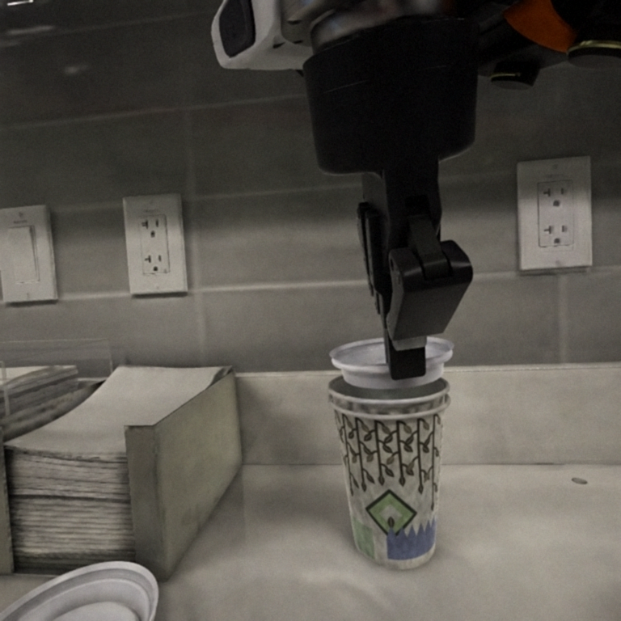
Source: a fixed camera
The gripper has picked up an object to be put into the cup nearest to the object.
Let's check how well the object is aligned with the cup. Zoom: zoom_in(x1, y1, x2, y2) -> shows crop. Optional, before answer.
zoom_in(310, 260, 530, 480)
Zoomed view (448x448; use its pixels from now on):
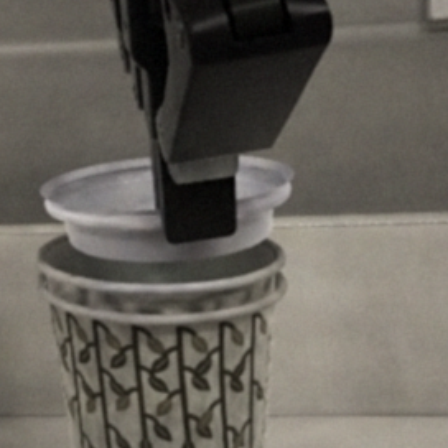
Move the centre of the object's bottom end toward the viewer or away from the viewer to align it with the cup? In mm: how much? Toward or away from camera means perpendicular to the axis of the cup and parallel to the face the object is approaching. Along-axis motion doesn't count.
Unclear from this view: somewhere between 14.0 mm toward and 3.0 mm toward. I'd look again from closer, or from another side.
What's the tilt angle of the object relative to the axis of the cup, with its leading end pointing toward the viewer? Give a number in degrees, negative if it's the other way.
-2
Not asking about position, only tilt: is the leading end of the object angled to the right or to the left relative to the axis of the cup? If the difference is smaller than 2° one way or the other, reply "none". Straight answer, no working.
right
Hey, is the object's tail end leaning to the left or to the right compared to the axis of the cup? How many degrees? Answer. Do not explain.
left, 3°
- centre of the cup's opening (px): (156, 249)
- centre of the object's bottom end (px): (167, 231)
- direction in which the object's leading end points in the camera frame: [0.12, 0.99, 0.08]
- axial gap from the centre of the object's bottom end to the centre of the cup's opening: 5.4 mm
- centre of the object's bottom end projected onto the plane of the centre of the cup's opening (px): (167, 245)
